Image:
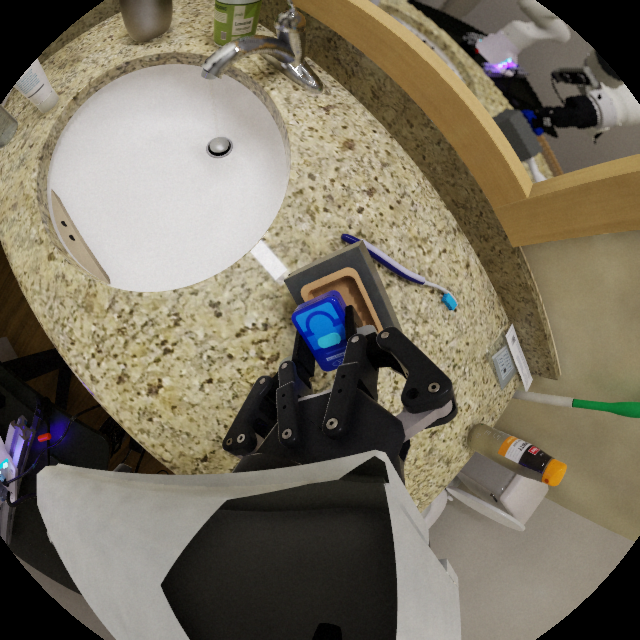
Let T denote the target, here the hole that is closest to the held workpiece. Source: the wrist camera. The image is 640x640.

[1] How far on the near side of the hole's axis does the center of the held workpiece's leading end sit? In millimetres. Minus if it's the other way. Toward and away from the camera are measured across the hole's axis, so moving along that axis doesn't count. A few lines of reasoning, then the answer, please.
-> Leading end at x=332, y=327, hole at x=343, y=315
Gap along the axis ≈ 16.6 mm
Pushed straight in, it lands at x=336, y=318
Its miss has a component of 5.5 px to the far side
Scale that way ≈ 1.06 px/mm
Offset = 5.5 / 1.06 = 5.2 mm
Answer: -5.2

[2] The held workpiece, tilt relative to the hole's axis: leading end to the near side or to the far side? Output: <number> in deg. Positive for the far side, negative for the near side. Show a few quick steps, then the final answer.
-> If it were straight, the held workpiece would be seen about 30° from end-on
It's seen about 28° from end-on
Its back end leans 30 - 28 = 2° to the near side, so its leading end points to the far side
Answer: 2

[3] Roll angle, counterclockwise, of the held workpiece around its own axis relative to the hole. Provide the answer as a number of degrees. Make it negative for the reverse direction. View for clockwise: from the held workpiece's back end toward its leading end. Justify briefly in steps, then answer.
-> Across its leading end, its midline runs from x=311, y=335 to x=353, y=318
Matched to the hole, that would run from x=311, y=334 to x=354, y=318
So it's rolled about 1° counterclockwise
Answer: 1

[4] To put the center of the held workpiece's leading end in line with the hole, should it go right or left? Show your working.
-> Leading end at x=332, y=327, hole at x=343, y=315
Gap along the axis ≈ 16.6 mm
Pushed straight in, it lands at x=336, y=318
Its miss has a component of 6.0 px left
Scale that way ≈ 1.19 px/mm
Offset = 6.0 / 1.19 = 5.0 mm
Answer: Right
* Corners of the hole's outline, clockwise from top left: x=304, y=292, x=351, y=273, x=381, y=337, x=336, y=351
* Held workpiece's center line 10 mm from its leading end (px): x=330, y=332
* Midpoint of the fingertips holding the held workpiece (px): x=329, y=324
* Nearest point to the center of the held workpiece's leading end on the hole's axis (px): x=340, y=324
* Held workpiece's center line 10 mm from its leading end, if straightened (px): x=329, y=333
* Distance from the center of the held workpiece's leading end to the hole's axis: 7.3 mm
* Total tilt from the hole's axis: 3°
